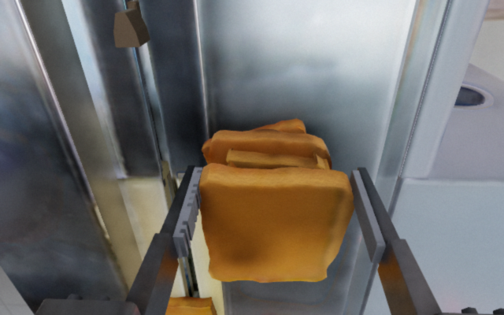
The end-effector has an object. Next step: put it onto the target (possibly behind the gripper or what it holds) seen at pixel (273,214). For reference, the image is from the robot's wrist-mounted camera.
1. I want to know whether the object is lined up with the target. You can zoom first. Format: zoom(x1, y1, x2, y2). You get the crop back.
zoom(150, 65, 400, 315)
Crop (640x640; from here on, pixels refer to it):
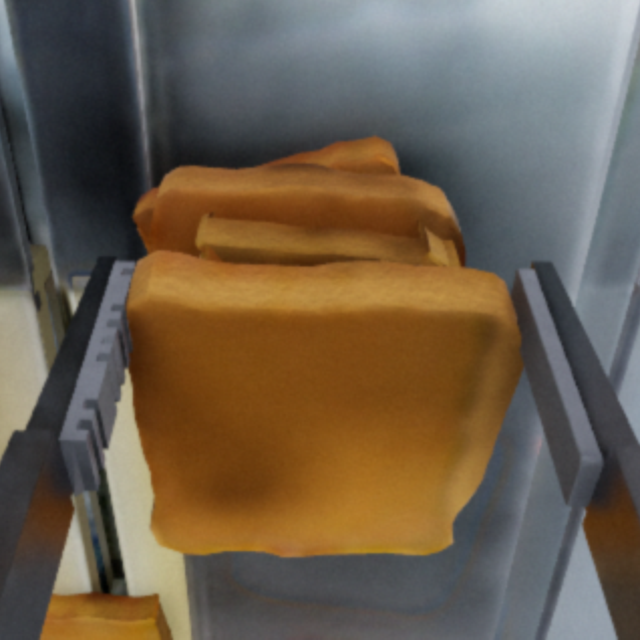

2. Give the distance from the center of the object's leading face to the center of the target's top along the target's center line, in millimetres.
11

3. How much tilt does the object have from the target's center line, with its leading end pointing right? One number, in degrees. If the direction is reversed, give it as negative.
0

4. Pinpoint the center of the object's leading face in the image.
[312, 404]

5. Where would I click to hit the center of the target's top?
[317, 383]

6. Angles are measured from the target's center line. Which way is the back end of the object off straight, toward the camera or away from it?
Away from the camera, by 9°.

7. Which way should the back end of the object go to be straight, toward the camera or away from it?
Toward the camera, by 9°.

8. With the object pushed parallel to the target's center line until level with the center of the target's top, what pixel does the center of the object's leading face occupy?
[311, 371]

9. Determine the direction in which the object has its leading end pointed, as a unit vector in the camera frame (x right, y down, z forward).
[0.04, -0.66, 0.75]

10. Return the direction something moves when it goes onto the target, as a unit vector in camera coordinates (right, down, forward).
[0.05, -0.53, 0.85]

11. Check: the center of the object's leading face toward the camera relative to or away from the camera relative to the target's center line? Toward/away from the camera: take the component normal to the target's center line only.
toward

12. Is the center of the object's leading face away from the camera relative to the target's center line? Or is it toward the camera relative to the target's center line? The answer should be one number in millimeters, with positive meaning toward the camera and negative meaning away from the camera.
4
